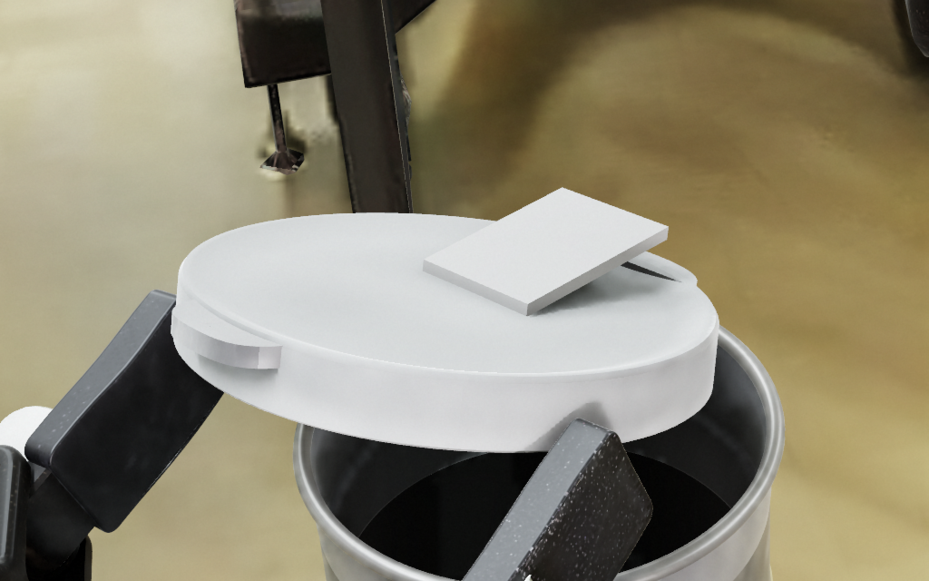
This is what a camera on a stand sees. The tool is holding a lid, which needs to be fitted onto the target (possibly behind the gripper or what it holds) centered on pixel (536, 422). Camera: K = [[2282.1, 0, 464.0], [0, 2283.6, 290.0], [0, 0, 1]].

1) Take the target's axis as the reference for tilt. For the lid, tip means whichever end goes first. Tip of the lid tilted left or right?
Left
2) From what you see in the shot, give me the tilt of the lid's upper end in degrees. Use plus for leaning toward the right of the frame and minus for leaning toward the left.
11°
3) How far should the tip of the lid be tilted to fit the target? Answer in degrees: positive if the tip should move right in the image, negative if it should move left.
+11°
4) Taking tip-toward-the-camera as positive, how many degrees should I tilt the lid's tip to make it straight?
-19 degrees
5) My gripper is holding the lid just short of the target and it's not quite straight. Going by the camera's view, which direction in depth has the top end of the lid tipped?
Away from the camera
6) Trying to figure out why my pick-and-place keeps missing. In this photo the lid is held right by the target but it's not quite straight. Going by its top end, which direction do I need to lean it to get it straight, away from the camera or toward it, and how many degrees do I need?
Toward the camera, 19°
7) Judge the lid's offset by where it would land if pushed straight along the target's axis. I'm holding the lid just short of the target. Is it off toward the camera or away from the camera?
It's off toward the camera.
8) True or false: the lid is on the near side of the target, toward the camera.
True
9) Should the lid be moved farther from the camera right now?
Yes
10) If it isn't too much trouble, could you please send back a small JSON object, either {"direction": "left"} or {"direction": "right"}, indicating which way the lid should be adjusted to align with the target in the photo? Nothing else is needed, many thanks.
{"direction": "right"}
